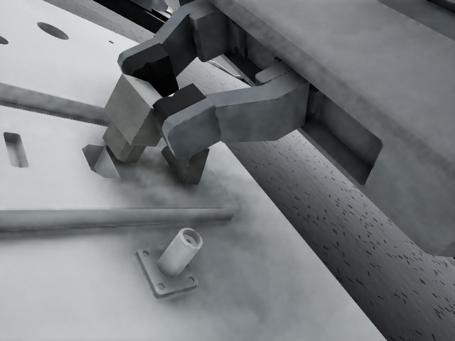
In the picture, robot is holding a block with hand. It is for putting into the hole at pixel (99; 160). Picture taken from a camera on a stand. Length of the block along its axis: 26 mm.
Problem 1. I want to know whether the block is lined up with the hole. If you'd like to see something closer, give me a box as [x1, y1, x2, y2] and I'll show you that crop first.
[30, 60, 190, 220]
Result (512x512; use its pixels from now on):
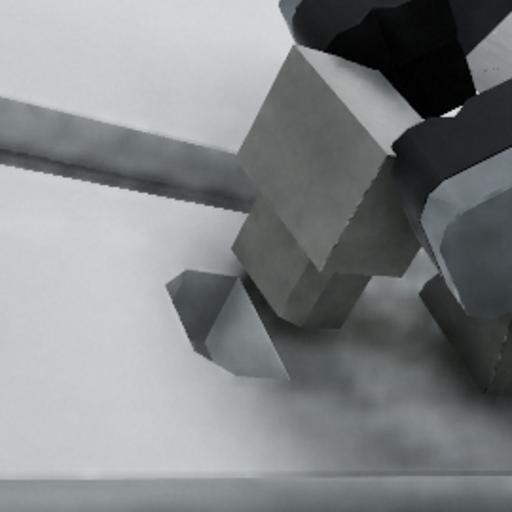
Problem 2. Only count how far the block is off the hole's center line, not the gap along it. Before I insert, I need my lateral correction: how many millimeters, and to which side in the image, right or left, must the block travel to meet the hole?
3.9 mm, left
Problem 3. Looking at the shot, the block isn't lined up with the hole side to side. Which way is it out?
Right
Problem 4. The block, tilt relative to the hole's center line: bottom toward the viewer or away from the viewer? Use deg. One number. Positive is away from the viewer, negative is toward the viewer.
-0.4
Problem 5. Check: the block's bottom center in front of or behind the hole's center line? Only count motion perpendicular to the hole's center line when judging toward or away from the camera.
Behind
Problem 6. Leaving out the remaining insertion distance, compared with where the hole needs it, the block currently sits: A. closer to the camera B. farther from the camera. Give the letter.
B
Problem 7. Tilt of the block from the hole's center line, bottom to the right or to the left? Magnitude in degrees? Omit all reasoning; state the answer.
0.8 deg left
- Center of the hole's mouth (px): (223, 321)
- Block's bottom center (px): (282, 283)
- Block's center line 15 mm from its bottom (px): (336, 186)
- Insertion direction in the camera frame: [-0.55, 0.74, 0.40]
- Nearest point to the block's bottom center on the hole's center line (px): (232, 302)
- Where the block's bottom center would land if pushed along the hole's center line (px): (272, 300)
